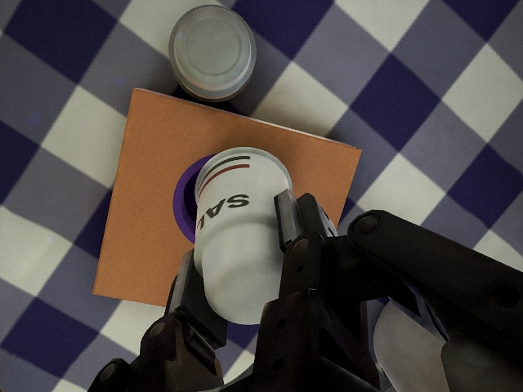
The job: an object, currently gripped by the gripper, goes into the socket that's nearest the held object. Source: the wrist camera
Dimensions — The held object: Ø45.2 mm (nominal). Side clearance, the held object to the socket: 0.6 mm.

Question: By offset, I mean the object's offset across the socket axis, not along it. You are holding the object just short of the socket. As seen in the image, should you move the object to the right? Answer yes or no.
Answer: No
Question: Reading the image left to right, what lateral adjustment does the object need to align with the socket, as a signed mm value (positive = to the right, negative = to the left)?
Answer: -7.9 mm
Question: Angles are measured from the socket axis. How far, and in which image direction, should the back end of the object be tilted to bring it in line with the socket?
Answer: 3° to the right
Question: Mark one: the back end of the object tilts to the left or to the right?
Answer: left
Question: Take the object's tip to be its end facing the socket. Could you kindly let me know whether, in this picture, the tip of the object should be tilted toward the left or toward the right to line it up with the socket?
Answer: The tip should be tilted toward the left.
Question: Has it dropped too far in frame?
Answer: No
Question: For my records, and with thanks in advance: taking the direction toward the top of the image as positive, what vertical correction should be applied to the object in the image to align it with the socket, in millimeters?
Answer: -12.2 mm
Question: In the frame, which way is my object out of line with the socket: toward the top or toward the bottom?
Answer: top
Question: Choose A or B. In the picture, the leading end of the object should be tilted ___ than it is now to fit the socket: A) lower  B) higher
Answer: A
